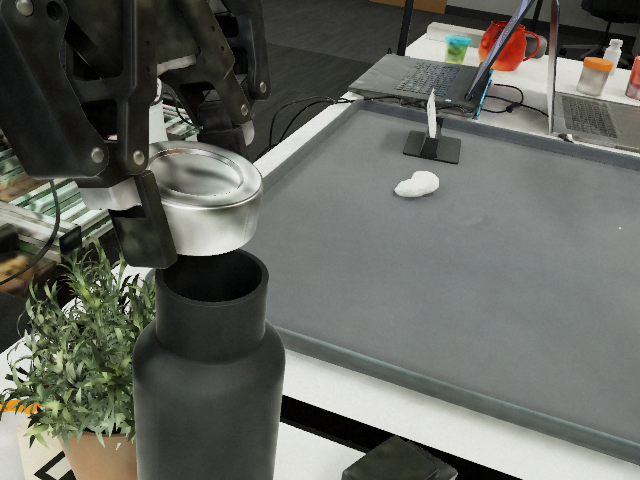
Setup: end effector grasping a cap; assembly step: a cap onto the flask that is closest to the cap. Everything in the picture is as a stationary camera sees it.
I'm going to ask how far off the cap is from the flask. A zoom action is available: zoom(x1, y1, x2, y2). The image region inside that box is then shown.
zoom(40, 110, 340, 410)
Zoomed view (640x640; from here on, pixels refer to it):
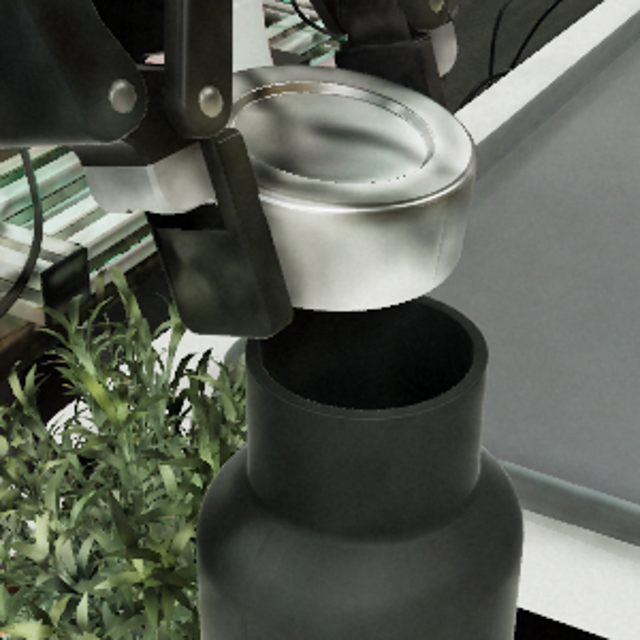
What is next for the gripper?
Tilt the cap's upper end 6° to the left and 4° away from the viewer, pivoting on its leading end. Move the cap 10.2 mm to the right and 8.2 mm toward the viewer. Then guide it straight on.
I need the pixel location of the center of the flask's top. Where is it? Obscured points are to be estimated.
(368, 347)
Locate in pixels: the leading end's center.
(319, 228)
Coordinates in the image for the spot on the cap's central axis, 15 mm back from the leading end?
(328, 163)
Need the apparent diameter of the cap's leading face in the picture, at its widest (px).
292 px
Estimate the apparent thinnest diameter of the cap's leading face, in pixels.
153 px
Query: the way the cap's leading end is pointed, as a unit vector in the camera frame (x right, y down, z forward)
[-0.22, 0.82, 0.53]
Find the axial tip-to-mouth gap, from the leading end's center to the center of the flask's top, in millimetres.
22.9 mm
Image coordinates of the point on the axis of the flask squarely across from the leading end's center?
(371, 249)
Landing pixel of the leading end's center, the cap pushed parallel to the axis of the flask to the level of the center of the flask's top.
(318, 325)
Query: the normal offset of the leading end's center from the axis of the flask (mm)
13.1 mm
